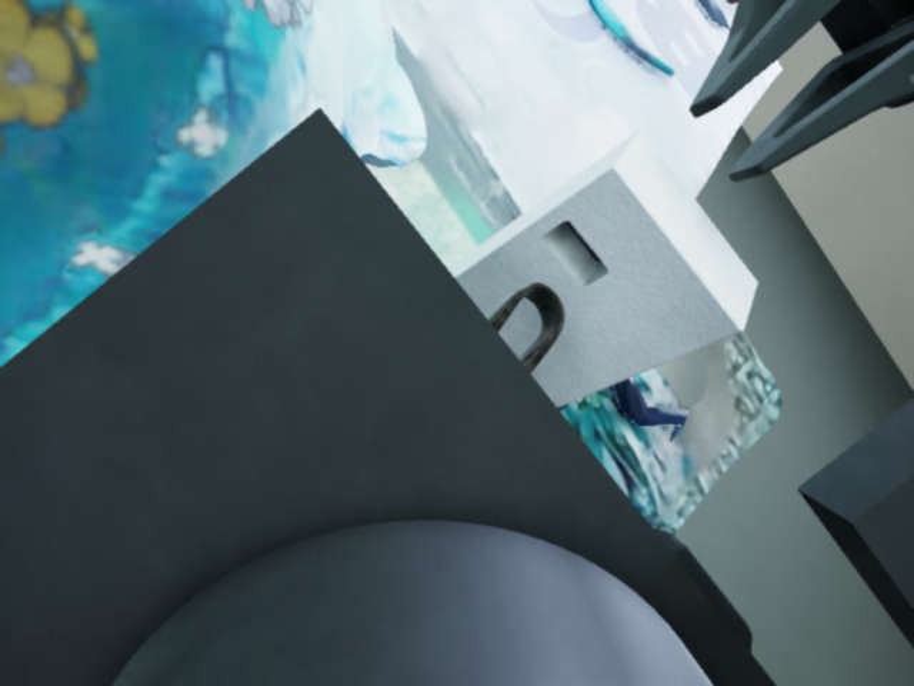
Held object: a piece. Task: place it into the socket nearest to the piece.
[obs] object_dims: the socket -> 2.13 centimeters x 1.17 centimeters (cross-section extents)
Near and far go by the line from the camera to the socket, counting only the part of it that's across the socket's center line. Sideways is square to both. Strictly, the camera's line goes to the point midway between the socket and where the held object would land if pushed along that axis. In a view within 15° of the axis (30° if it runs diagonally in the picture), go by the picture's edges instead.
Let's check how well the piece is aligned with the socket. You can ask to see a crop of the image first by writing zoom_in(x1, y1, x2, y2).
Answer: zoom_in(450, 150, 670, 370)
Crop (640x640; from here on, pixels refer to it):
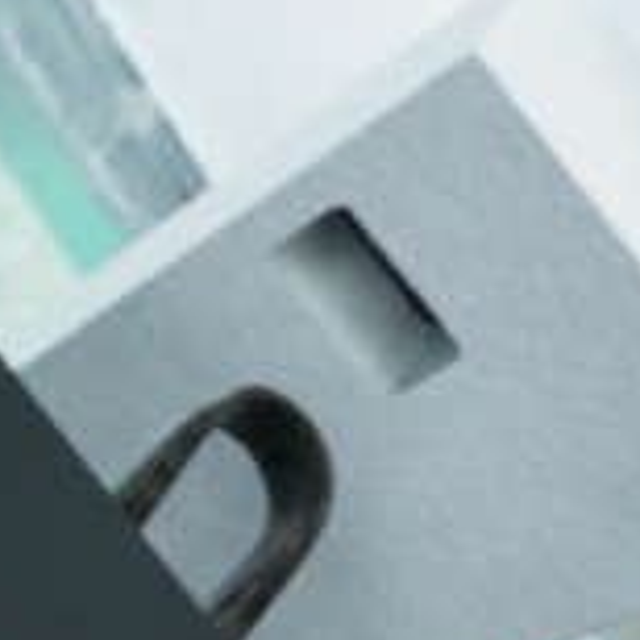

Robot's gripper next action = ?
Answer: Swing the piece's tail end 5° right and 5° towards the camera, pivoting on its leading end. Then guide it straight in.

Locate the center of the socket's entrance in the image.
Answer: [364, 303]

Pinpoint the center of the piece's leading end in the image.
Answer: [284, 432]

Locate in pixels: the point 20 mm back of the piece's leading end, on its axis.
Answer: [184, 548]

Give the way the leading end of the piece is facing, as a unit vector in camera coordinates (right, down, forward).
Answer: [0.54, -0.57, 0.62]

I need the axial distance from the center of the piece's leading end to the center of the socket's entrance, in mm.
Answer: 24.3 mm

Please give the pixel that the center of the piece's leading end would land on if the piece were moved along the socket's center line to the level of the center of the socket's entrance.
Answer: [366, 311]

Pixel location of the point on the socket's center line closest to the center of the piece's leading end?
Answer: [282, 424]
